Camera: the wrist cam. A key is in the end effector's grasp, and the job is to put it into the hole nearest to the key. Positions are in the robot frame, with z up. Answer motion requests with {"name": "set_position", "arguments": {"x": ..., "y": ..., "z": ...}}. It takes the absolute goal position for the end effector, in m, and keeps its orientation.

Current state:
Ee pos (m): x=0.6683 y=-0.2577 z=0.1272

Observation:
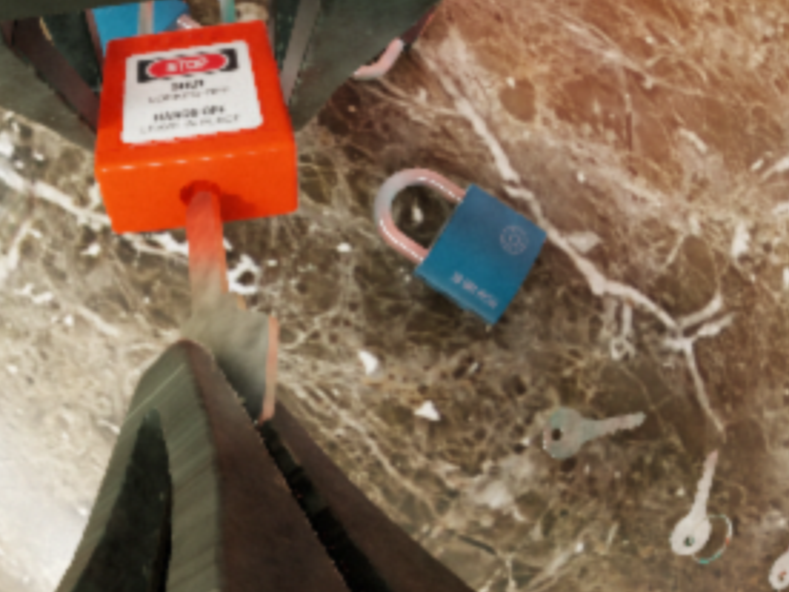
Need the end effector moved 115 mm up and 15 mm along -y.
{"name": "set_position", "arguments": {"x": 0.6683, "y": -0.2727, "z": 0.2422}}
